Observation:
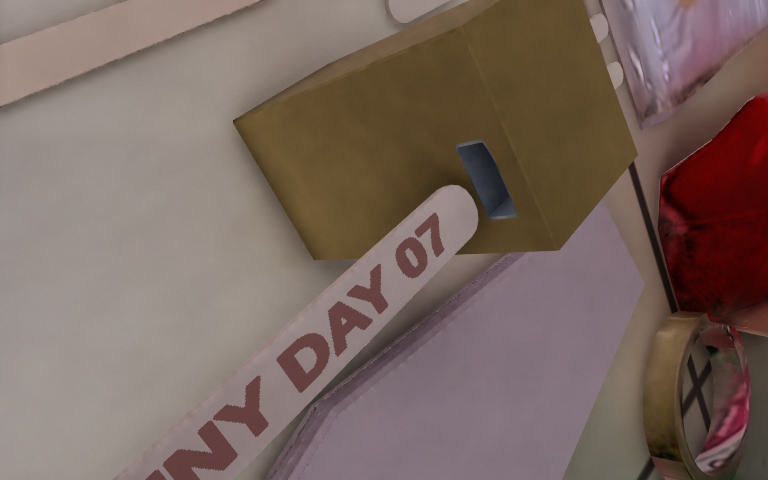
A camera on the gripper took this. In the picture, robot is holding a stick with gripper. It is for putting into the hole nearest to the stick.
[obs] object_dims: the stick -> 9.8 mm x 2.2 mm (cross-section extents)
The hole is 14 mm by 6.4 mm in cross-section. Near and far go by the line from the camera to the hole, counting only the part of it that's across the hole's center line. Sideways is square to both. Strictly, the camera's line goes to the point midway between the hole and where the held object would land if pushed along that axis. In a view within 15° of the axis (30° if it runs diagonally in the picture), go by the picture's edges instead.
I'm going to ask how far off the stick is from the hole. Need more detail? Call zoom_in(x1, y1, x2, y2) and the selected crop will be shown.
zoom_in(350, 90, 600, 340)
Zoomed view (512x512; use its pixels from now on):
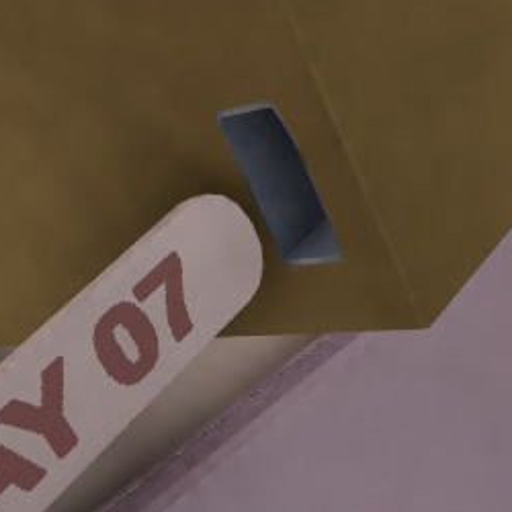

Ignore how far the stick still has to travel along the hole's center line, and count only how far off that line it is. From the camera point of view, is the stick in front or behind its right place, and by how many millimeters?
Behind, 3.6 mm

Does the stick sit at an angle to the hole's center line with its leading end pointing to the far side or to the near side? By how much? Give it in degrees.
0°

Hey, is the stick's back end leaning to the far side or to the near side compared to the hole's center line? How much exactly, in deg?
0°

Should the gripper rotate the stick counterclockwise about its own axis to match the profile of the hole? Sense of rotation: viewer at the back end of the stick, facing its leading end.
no

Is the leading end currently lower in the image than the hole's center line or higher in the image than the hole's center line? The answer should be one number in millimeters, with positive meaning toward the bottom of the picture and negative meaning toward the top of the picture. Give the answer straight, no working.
0.2
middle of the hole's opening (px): [281, 186]
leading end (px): [244, 224]
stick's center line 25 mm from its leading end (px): [59, 400]
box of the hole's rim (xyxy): [218, 105, 344, 260]
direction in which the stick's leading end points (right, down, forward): [0.62, -0.55, 0.56]
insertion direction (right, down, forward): [0.62, -0.55, 0.56]
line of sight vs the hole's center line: 46°
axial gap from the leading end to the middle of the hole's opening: 2.6 mm
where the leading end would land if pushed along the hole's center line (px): [260, 208]
